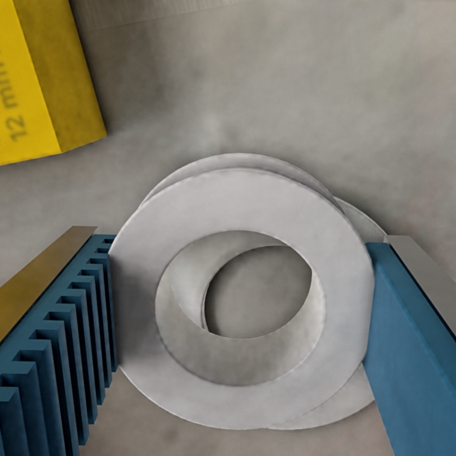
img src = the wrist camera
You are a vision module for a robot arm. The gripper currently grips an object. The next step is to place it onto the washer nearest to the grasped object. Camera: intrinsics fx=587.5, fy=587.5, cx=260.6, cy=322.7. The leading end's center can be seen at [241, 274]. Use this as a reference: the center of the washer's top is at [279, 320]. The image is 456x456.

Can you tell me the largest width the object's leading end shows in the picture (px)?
236
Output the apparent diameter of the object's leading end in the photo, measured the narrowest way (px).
223
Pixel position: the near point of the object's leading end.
[264, 155]
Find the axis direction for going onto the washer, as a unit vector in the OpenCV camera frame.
[0.08, -0.40, 0.91]
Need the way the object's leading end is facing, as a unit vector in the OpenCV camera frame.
[-0.02, -0.40, 0.92]
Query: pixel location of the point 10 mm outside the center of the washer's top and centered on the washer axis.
[276, 342]
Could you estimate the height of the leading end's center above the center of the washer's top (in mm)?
17.9
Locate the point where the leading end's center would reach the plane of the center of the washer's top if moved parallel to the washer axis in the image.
[251, 242]
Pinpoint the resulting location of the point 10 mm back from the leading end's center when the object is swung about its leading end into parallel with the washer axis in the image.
[232, 297]
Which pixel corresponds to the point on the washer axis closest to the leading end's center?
[273, 363]
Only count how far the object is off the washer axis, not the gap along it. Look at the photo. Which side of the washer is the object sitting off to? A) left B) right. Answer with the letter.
A
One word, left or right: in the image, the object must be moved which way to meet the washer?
right
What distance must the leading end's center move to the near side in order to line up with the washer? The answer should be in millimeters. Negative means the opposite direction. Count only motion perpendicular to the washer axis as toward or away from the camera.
-14.0
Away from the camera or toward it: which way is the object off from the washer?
toward
